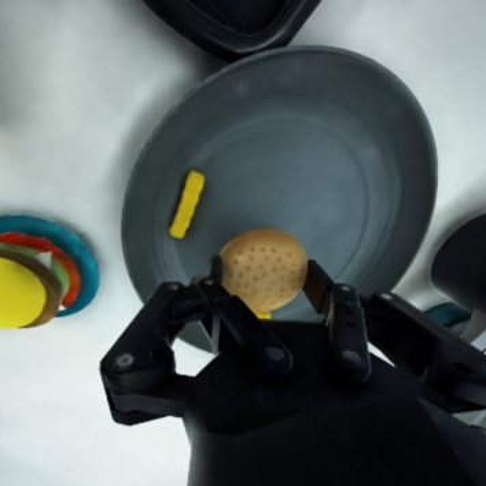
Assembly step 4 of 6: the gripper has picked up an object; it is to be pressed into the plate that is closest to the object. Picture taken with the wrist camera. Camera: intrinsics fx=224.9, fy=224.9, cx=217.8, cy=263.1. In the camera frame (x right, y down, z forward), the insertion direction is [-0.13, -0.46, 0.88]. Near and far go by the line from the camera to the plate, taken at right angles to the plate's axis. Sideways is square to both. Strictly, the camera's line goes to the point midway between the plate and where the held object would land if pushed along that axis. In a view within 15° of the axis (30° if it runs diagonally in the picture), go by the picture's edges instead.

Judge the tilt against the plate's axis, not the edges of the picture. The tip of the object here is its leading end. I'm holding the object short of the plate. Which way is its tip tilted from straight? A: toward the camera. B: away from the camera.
B
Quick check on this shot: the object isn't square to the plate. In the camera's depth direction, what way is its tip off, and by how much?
Away from the camera, 5°
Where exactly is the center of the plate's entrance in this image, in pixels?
(285, 251)
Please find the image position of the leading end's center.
(260, 269)
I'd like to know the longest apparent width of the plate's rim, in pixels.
335
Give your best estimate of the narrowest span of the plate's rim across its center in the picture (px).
277
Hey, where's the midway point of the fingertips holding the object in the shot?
(260, 266)
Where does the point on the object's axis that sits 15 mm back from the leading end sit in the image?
(263, 279)
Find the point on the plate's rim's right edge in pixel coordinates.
(432, 145)
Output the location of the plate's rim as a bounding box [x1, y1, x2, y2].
[124, 51, 434, 357]
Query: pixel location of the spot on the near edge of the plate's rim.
(181, 104)
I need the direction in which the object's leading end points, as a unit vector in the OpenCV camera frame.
[0.00, -0.45, 0.89]
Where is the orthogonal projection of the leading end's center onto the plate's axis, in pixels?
(291, 257)
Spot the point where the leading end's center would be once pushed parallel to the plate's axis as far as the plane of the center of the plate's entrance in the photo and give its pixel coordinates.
(256, 262)
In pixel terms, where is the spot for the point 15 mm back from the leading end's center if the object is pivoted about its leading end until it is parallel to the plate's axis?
(266, 279)
